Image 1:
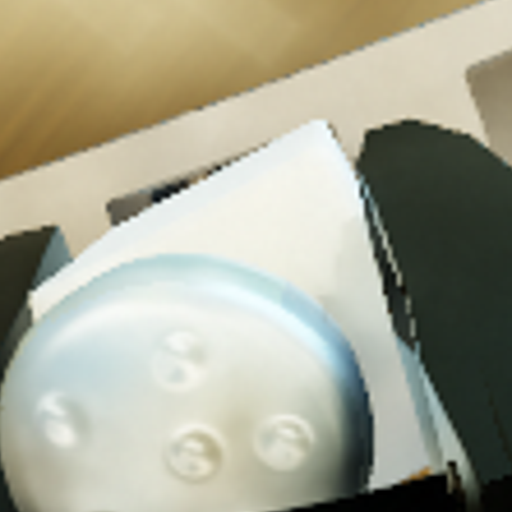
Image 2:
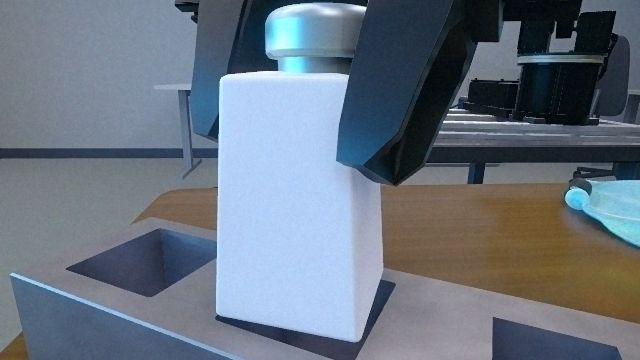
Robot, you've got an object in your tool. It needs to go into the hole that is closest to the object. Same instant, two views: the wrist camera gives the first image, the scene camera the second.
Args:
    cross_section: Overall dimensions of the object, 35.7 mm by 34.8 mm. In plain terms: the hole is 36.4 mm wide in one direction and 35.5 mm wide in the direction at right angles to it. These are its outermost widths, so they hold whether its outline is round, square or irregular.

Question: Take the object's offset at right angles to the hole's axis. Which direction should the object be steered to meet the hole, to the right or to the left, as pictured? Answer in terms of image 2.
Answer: It should be steered to the right.
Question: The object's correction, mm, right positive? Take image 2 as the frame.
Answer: 1.1 mm
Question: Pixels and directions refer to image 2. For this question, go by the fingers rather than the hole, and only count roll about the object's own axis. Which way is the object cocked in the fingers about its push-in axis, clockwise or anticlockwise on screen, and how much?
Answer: anticlockwise, 13.8°
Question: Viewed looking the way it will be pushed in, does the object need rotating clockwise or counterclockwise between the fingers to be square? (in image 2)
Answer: clockwise
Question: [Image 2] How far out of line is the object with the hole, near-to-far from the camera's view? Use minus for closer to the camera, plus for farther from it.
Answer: +1.9 mm
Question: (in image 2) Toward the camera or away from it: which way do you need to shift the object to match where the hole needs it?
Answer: Toward
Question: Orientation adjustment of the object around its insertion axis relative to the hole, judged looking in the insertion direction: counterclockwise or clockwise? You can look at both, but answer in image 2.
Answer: clockwise
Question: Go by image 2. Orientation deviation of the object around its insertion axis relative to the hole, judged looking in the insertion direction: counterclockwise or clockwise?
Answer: counterclockwise
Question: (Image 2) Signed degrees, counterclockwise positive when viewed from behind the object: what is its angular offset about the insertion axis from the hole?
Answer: +8.3
